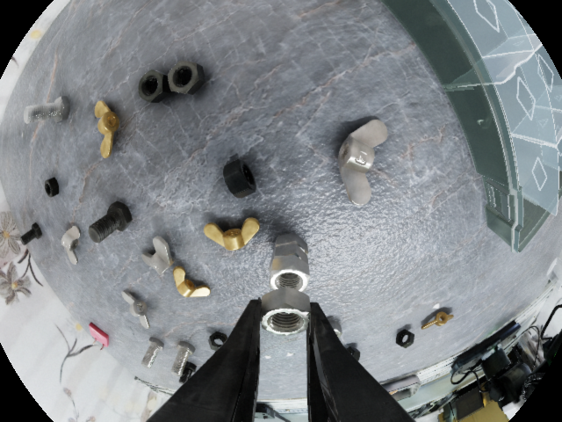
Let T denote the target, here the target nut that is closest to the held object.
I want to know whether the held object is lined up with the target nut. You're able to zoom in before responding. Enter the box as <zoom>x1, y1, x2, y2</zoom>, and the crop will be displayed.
<zoom>240, 240, 340, 340</zoom>
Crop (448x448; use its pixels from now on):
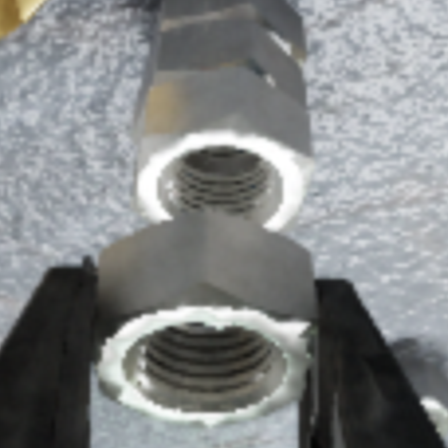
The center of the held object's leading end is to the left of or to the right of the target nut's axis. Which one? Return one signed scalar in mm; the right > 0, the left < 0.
-1.3
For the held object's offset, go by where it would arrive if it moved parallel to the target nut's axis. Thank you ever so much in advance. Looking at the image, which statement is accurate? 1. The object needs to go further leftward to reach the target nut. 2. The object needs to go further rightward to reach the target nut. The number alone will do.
2
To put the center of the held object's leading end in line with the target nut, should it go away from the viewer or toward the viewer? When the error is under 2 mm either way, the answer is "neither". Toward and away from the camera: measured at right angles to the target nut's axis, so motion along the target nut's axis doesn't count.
away
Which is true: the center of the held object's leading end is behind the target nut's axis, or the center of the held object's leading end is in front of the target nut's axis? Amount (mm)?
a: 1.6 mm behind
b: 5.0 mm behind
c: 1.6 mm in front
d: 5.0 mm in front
d
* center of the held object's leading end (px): x=205, y=282
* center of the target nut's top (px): x=219, y=192
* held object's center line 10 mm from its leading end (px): x=204, y=349
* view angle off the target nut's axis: 43°
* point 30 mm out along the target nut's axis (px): x=214, y=368
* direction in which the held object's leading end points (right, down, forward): [0.02, -0.40, 0.92]
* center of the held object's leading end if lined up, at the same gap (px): x=216, y=310
